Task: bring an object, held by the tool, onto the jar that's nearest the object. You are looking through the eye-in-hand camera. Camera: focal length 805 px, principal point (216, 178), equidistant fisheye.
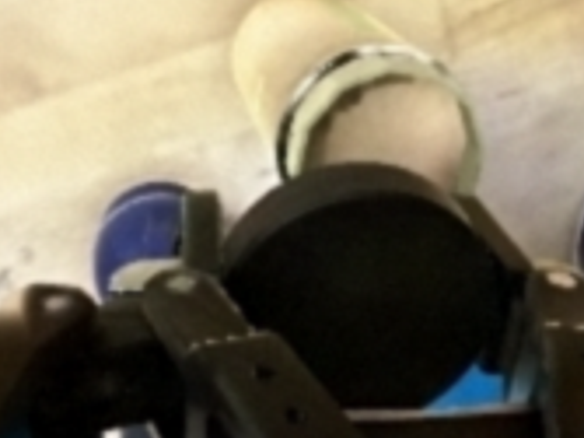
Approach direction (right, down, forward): [-0.10, -0.39, 0.92]
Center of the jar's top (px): (392, 163)
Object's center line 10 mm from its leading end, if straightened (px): (362, 314)
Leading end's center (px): (348, 285)
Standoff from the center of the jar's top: 31.5 mm
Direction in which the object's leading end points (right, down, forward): [-0.02, -0.40, 0.92]
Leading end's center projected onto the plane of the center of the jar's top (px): (314, 212)
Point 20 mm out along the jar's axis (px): (422, 202)
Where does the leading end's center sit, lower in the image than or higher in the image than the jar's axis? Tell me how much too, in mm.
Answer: Lower, 10.8 mm
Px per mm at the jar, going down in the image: 4.3
